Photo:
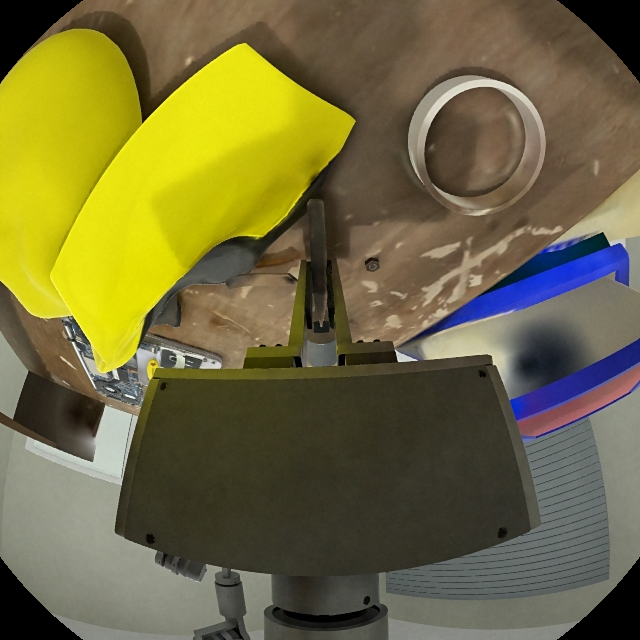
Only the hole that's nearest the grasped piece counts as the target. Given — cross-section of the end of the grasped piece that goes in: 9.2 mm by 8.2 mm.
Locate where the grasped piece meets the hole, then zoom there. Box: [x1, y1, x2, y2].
[280, 270, 380, 370]
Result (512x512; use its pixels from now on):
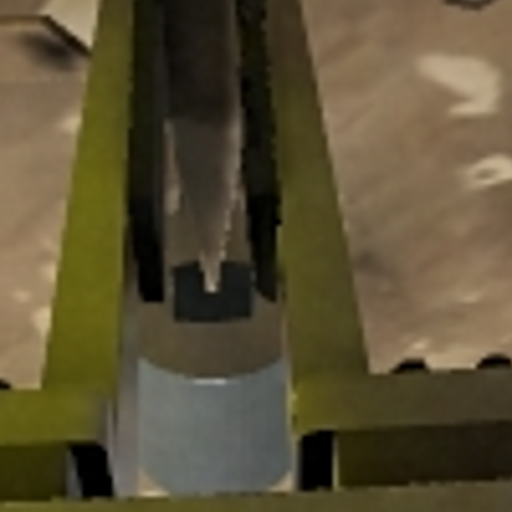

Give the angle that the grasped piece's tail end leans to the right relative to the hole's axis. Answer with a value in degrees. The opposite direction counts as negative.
-1

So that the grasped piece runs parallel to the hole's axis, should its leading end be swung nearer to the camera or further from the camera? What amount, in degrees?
Further, 9 degrees

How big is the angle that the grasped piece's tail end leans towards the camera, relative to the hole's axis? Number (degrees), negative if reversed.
-9

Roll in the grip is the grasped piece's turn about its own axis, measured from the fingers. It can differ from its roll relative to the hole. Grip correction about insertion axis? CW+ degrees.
-11°

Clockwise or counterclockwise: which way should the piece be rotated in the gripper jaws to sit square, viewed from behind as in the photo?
Counterclockwise

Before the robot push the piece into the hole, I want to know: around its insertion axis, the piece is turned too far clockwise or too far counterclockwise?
Too far clockwise

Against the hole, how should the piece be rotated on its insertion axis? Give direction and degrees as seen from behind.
Anticlockwise 12°

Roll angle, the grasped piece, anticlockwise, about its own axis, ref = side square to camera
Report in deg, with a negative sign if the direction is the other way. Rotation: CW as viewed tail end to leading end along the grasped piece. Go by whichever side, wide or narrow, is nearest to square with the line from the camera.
-12

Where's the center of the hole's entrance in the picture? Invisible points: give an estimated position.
[213, 289]

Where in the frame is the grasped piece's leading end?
[216, 274]

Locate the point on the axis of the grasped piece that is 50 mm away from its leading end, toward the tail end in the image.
[202, 23]

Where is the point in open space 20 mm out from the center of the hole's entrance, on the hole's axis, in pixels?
[211, 216]

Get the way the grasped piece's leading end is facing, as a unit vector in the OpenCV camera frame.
[0.04, 0.71, 0.70]

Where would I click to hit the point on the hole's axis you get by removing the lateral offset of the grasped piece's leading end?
[212, 272]

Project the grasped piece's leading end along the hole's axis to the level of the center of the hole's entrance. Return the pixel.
[216, 291]
